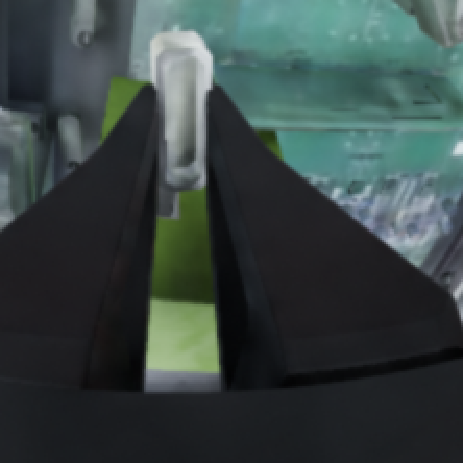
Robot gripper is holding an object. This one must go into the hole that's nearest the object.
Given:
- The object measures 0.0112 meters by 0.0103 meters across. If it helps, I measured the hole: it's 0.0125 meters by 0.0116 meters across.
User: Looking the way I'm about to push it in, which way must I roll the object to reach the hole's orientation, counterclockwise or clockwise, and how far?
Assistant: Clockwise, 9°.
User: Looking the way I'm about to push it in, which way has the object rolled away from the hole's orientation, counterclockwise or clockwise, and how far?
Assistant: Counterclockwise, 9°.
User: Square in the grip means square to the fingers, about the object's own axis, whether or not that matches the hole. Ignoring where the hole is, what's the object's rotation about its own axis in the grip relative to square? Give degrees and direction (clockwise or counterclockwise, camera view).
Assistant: 9° counterclockwise
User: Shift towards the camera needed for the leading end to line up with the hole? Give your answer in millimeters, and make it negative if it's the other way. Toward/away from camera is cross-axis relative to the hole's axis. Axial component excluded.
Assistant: -8.7
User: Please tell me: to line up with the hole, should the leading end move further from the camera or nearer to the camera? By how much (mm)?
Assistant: 8.7 mm further
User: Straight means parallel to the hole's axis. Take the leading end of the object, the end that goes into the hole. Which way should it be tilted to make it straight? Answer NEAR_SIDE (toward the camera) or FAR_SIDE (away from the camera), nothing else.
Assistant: FAR_SIDE
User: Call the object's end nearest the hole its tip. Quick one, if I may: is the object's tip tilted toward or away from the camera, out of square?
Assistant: Toward
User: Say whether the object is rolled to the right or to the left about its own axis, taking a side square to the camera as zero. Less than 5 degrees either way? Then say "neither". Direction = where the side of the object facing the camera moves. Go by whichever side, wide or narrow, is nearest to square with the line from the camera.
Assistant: right
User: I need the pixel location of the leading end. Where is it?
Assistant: (180, 178)
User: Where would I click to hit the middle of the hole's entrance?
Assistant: (153, 200)
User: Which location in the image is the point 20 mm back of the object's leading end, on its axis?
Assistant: (180, 105)
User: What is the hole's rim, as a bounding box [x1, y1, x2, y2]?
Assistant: [129, 183, 177, 217]
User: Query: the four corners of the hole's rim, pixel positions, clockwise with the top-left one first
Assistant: (132, 183), (176, 188), (177, 217), (129, 212)
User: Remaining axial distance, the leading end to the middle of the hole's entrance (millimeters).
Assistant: 17.3 mm
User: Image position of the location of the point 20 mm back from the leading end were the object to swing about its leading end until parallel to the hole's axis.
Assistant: (193, 110)
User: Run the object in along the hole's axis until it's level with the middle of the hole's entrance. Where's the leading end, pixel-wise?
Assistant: (170, 226)
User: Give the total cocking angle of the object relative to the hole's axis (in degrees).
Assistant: 9
